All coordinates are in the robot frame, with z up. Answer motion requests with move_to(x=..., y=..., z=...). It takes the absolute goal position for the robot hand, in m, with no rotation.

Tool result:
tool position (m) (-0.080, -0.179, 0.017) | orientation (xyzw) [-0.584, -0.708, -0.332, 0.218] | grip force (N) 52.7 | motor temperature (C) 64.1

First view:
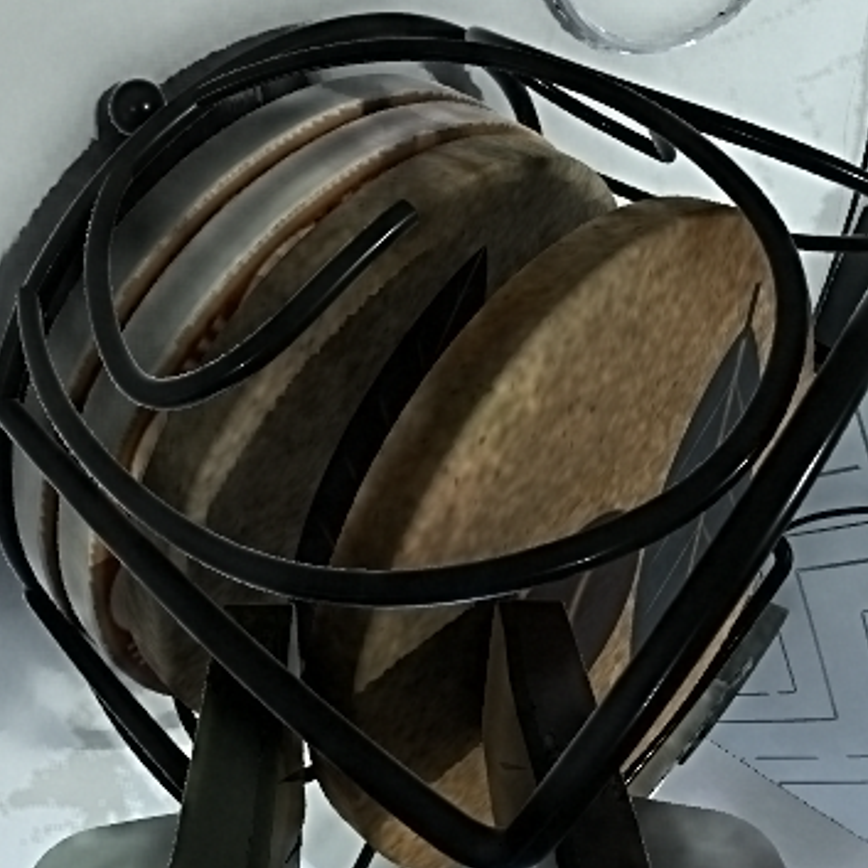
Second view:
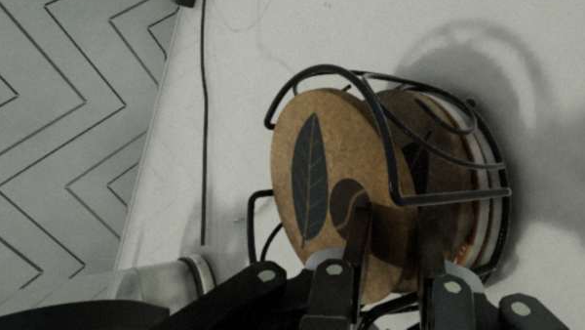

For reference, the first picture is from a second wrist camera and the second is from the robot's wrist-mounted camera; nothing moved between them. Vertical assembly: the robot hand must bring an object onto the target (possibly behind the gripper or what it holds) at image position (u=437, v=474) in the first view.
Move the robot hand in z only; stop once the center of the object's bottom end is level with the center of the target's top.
move_to(x=-0.080, y=-0.179, z=-0.009)
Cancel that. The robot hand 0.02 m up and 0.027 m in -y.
move_to(x=-0.080, y=-0.206, z=0.037)
